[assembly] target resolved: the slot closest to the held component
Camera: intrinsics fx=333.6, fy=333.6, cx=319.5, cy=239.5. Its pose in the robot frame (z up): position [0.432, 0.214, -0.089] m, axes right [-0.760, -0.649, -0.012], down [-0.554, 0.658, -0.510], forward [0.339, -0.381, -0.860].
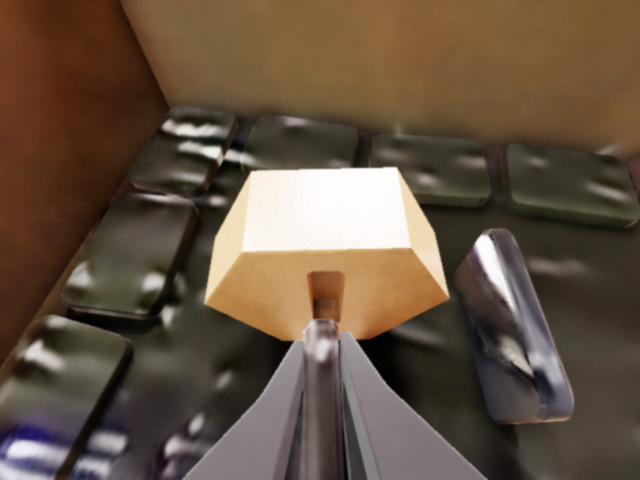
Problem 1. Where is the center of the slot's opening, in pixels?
(326, 302)
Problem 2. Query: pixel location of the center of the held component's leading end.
(322, 329)
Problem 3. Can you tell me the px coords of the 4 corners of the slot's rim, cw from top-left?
(306, 271), (346, 270), (340, 323), (312, 324)
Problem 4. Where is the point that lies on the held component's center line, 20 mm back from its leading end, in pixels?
(323, 382)
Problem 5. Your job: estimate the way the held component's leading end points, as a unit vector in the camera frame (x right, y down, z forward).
[-0.02, -0.91, 0.41]
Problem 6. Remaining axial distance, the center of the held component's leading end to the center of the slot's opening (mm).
12.4 mm
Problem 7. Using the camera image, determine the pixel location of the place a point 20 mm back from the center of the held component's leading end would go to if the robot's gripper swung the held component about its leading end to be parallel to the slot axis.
(323, 382)
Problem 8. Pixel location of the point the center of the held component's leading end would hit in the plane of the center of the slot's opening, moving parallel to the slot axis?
(321, 300)
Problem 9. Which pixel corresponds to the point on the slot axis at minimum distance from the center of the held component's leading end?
(327, 330)
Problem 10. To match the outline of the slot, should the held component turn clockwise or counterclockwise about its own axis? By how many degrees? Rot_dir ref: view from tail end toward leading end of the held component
0°
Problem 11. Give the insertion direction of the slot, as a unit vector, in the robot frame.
[0.66, -0.75, 0.00]
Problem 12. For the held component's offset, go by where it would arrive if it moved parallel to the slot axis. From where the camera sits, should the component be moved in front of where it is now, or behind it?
behind
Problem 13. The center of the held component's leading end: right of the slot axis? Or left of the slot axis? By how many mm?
2.1 mm left
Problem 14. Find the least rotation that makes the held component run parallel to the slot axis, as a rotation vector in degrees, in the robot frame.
[5, 4, 0]
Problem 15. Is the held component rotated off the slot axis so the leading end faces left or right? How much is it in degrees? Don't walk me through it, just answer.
0°
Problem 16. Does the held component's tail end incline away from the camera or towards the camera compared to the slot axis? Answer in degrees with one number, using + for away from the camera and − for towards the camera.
7
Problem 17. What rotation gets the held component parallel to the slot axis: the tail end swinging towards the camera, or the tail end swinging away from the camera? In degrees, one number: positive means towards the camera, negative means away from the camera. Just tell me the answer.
7
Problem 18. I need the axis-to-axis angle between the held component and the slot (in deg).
7
